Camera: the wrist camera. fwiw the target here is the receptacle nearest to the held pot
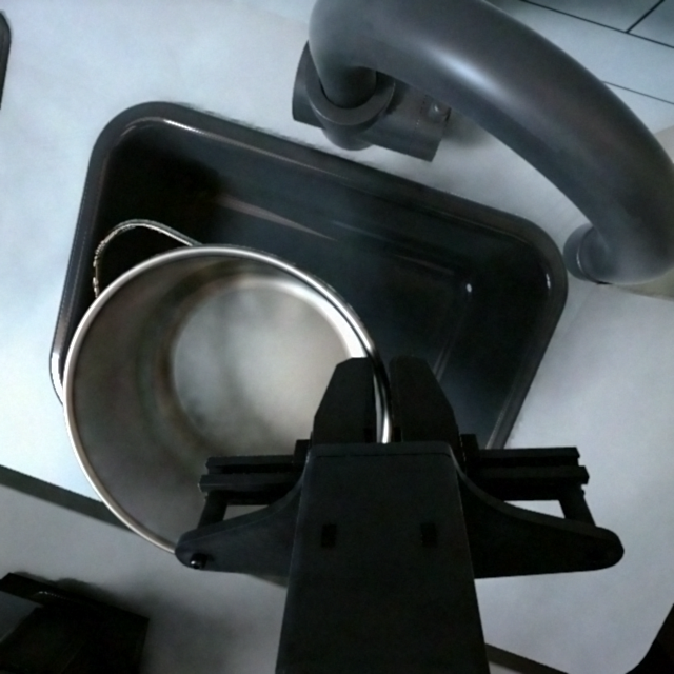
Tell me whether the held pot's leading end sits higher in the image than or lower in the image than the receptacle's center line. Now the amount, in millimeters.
13.7 mm lower
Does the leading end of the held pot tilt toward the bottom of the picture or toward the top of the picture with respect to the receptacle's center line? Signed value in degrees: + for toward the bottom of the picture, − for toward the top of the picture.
-1
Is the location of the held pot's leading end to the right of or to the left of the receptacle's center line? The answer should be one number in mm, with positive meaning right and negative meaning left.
-8.1
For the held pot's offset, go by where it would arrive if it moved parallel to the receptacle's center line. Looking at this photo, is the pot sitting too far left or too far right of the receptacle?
It's sitting too far left.
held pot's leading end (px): [260, 377]
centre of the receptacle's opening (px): [289, 337]
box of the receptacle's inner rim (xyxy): [52, 104, 571, 548]
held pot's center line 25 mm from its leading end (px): [244, 394]
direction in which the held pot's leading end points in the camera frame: [0.11, -0.19, 0.97]
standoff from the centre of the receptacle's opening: 26.5 mm
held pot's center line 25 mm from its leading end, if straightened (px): [244, 393]
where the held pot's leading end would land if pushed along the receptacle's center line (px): [274, 363]
